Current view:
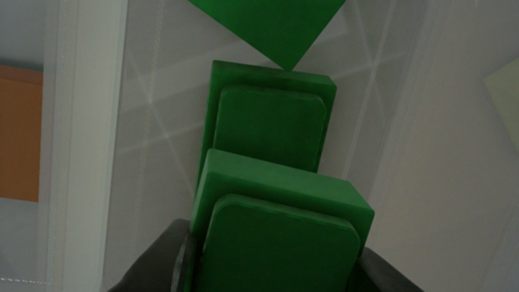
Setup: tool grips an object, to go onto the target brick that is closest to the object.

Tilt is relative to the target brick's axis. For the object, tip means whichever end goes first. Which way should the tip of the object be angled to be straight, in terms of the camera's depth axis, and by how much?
Toward the camera, 11.0°
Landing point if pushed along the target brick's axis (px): (252,182)
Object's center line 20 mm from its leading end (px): (271,274)

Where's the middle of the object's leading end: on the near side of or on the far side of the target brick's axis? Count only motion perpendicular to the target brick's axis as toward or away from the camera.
Near side

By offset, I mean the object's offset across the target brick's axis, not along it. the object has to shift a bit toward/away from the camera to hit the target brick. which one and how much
away, 5 mm
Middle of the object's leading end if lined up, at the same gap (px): (266,251)

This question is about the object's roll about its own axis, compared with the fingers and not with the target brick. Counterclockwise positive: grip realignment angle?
+6.2°
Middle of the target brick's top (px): (257,199)
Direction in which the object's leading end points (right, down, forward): [-0.08, -0.23, 0.97]
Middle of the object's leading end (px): (261,232)

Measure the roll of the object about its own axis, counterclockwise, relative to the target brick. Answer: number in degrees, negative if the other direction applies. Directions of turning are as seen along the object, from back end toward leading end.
-6.3

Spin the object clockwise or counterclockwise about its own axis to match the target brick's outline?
Counterclockwise
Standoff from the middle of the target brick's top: 23 mm
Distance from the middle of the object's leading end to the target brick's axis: 5 mm
